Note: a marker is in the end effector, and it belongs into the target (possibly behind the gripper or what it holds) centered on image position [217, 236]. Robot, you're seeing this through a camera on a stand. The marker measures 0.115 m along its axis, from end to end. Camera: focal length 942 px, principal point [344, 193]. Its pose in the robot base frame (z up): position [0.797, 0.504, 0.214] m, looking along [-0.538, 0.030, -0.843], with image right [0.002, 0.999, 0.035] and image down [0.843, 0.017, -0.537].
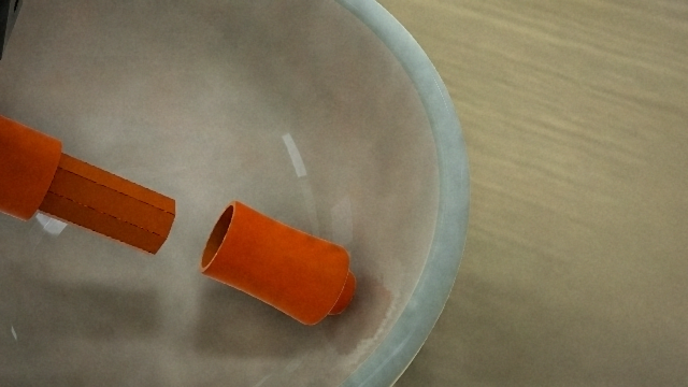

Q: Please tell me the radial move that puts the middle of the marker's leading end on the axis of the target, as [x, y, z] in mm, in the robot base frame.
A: [-0.5, 2.5, 4.6]
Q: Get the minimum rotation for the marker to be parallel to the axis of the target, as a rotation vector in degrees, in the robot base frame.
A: [7, -5, -6]
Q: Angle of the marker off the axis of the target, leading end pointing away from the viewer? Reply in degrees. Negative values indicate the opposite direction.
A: 11
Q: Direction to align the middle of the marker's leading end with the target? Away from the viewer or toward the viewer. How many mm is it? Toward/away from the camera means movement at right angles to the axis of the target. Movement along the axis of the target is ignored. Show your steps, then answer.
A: Leading end at [161, 227], target at [217, 236]
Gap along the axis ≈ 11.2 mm
Pushed straight in, it lands at [207, 248]
Its miss has a component of 3.6 px away from the viewer
Scale that way ≈ 0.88 px/mm
Offset = 3.6 / 0.88 = 4.1 mm
So: toward, 4.1 mm
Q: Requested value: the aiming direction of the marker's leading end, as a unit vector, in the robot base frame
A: [0.07, 0.82, -0.56]
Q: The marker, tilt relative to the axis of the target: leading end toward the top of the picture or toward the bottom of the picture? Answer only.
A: up
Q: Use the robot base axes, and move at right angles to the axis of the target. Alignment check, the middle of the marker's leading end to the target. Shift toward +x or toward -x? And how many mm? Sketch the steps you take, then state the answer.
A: Move toward the bottom of the picture ≈ -3.3 mm, along [0.82, -0.40, -0.41]
Move away from the viewer ≈ -4.1 mm, along [-0.54, -0.28, -0.80]
x: -3.3 × 0.82 + -4.1 × -0.54 = -0.5 mm
So: -x, 0.5 mm
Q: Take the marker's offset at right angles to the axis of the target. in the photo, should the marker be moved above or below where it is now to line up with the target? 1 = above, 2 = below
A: 1
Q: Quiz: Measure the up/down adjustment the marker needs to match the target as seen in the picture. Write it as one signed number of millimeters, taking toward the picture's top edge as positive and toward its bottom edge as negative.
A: +3.3 mm
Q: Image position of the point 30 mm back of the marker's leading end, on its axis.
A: [28, 174]
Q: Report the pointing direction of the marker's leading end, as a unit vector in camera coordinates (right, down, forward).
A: [0.80, 0.37, 0.46]
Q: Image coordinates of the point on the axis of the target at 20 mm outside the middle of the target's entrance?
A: [132, 197]
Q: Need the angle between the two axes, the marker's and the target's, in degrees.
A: 11°
